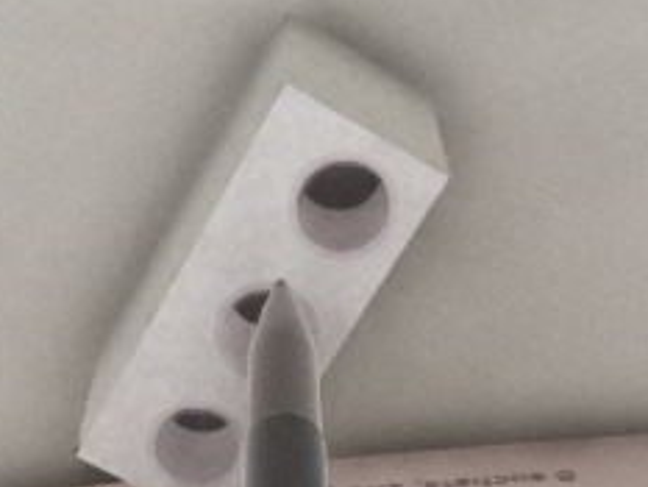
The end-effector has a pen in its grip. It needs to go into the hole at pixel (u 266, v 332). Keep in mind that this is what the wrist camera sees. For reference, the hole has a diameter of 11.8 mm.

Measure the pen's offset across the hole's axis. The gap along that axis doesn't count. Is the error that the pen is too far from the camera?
No
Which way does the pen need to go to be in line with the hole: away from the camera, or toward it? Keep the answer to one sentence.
It needs to go away from the camera.
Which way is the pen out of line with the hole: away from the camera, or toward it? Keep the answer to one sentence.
It is out of line toward the camera.
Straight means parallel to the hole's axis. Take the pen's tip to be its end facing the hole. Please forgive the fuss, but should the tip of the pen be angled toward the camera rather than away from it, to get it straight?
No
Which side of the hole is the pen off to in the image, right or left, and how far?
Right, 2 mm
